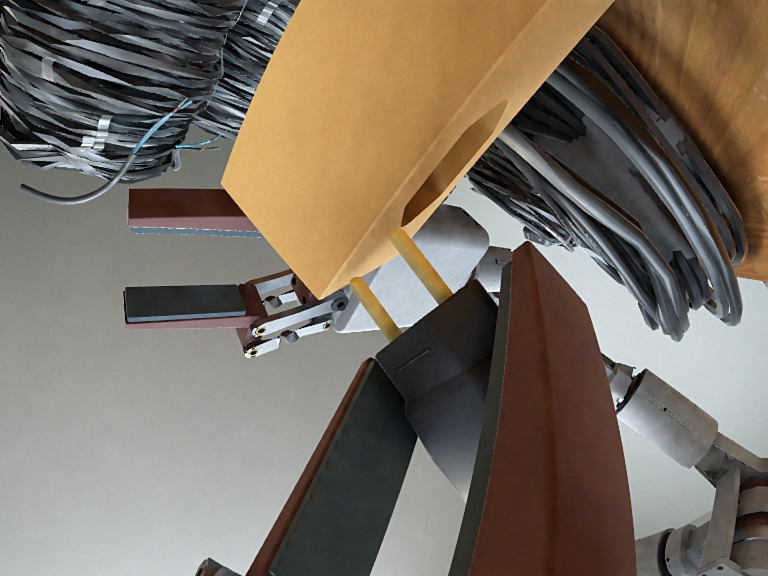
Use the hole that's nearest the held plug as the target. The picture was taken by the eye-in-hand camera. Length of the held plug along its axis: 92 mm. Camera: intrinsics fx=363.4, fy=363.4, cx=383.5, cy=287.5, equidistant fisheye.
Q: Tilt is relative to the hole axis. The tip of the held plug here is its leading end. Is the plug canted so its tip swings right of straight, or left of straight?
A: Right
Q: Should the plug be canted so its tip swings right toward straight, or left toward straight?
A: Left
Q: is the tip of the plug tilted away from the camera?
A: yes
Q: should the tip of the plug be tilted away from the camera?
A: no
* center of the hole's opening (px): (452, 166)
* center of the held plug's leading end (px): (371, 256)
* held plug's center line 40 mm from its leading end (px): (477, 398)
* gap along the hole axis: 2.3 mm
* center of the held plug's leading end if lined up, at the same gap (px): (459, 173)
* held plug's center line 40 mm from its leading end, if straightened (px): (491, 384)
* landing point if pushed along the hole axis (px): (364, 249)
